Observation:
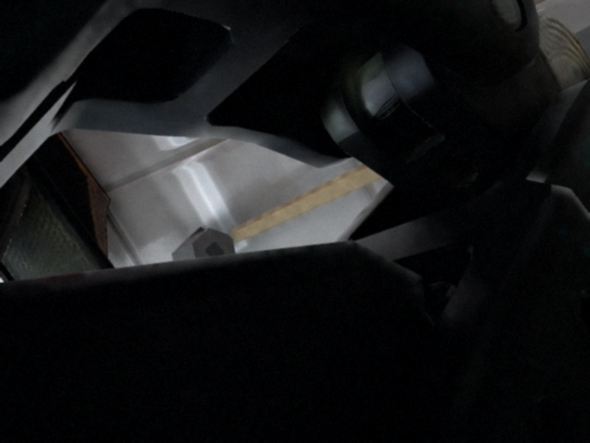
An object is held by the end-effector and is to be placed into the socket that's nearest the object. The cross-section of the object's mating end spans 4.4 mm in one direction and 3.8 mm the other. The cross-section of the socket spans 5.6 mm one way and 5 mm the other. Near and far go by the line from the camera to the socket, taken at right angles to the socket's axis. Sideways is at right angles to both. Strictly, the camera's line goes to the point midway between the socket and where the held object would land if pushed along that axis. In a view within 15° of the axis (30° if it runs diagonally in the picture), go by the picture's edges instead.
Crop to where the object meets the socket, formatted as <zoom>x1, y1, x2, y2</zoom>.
<zoom>190, 190, 300, 300</zoom>
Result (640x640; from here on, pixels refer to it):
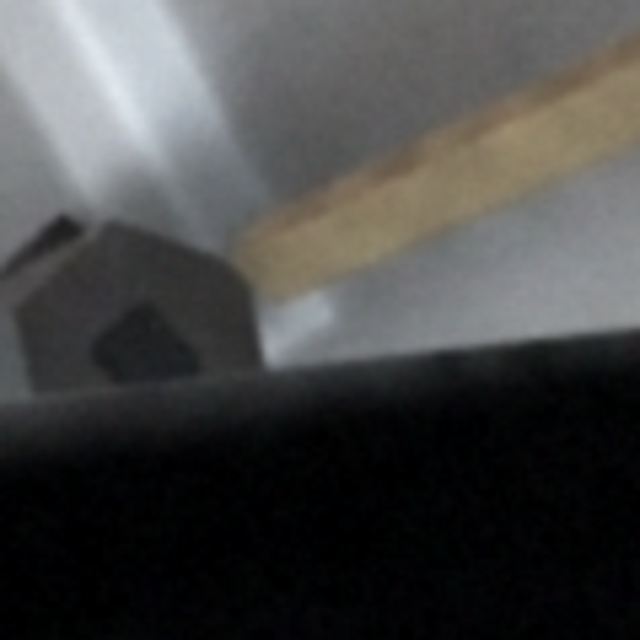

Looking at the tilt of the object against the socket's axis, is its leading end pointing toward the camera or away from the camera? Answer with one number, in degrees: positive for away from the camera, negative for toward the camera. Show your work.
If it were straight, the object would be seen about 23° from end-on
It's seen about 32° from end-on
Its back end leans 32 - 23 = 9° away from the camera, so its leading end points toward the camera
Answer: -9

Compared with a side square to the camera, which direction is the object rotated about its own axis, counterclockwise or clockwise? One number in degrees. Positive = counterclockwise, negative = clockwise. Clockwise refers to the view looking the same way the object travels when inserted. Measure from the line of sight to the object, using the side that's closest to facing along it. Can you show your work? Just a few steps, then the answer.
Across its leading end, its midline runs from (243, 238) to (296, 287)
Square to the camera, that would run from (253, 229) to (285, 296)
So it's rolled about 25° counterclockwise
Answer: 25

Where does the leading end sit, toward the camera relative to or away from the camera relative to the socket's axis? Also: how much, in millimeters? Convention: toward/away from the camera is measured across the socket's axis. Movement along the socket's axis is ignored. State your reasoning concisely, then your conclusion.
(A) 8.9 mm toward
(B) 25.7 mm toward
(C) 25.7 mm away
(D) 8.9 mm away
Leading end at (269, 262), socket at (146, 358)
Gap along the axis ≈ 1.8 mm
Pushed straight in, it lands at (259, 267)
Its miss has a component of 139.8 px away from the camera
Scale that way ≈ 15.79 px/mm
Offset = 139.8 / 15.79 = 8.9 mm
Answer: D

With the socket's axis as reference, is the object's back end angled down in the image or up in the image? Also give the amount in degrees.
0°

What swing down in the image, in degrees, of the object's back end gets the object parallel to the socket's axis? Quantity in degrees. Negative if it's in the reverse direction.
0

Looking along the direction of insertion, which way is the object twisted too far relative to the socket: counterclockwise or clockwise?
counterclockwise
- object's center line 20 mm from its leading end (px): (448, 178)
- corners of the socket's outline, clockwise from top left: (85, 349), (144, 294), (206, 366), (148, 421)
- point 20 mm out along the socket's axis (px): (270, 304)
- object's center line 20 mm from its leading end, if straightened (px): (403, 200)
